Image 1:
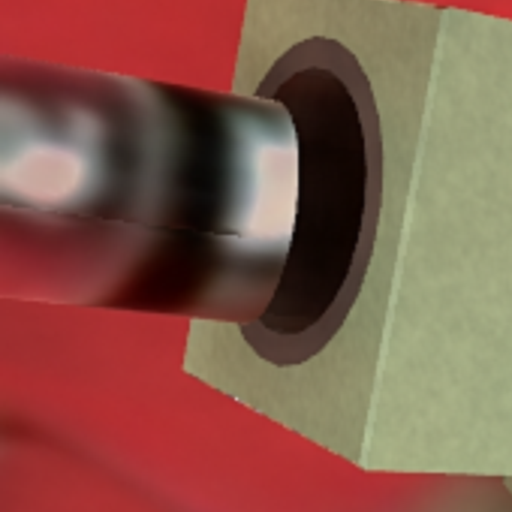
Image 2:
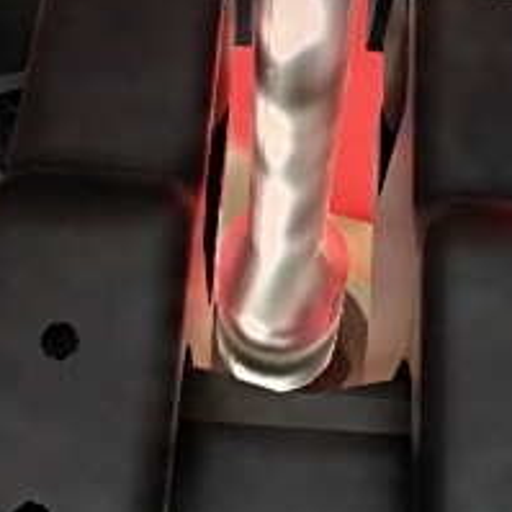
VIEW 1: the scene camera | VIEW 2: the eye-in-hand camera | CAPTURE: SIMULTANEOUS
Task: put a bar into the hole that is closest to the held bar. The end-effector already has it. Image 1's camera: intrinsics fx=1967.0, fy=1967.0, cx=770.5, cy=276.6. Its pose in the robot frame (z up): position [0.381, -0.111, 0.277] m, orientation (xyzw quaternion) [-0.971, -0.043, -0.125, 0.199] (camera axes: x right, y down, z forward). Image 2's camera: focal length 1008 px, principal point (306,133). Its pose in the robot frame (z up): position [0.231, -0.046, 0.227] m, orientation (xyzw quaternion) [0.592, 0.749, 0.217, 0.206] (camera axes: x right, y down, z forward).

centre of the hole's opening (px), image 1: (297,200)
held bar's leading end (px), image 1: (259,212)
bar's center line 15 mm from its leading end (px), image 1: (109,191)
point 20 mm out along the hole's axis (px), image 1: (110,175)
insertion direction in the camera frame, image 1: [0.75, 0.10, 0.65]
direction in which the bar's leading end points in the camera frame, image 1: [0.84, 0.12, 0.53]
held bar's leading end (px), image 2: (276,335)
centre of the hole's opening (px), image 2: (285,345)
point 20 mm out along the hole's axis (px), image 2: (280,309)
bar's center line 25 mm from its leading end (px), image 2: (282,270)
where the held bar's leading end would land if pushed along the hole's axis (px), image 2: (277,342)
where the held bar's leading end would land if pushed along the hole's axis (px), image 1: (296,216)

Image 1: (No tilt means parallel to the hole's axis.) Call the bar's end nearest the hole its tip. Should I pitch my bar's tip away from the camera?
Yes.

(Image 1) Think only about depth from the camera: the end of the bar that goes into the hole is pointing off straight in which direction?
Toward the camera

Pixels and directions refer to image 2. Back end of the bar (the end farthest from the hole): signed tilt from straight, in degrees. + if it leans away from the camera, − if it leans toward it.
7°

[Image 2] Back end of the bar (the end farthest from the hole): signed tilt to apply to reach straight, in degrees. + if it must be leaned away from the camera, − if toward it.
-7°

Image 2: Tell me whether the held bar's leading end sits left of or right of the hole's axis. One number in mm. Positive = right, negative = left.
-1.5
